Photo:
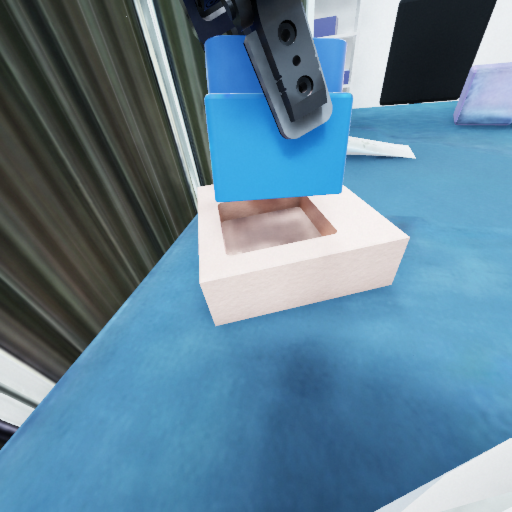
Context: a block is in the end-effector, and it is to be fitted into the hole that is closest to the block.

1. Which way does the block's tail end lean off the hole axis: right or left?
Right
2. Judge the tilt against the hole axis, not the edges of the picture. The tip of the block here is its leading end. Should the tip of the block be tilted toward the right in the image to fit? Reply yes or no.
yes
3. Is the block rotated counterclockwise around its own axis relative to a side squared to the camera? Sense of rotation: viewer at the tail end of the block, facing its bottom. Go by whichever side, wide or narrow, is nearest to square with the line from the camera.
Yes
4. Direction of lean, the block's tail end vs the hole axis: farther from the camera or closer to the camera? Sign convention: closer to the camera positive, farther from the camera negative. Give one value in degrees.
-14
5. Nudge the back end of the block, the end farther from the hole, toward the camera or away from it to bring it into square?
Toward the camera
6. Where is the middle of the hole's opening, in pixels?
[269, 216]
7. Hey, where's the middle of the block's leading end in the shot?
[267, 187]
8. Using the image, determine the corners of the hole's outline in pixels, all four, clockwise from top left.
[217, 203], [299, 188], [339, 233], [226, 256]
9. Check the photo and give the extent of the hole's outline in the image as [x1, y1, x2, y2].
[217, 188, 339, 256]
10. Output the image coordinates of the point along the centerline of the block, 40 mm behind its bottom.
[267, 110]
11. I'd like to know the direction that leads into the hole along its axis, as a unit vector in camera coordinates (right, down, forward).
[0.10, 0.76, 0.64]
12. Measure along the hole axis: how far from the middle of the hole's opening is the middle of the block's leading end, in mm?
20 mm
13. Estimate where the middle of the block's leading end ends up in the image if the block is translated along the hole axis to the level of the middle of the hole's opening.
[270, 216]
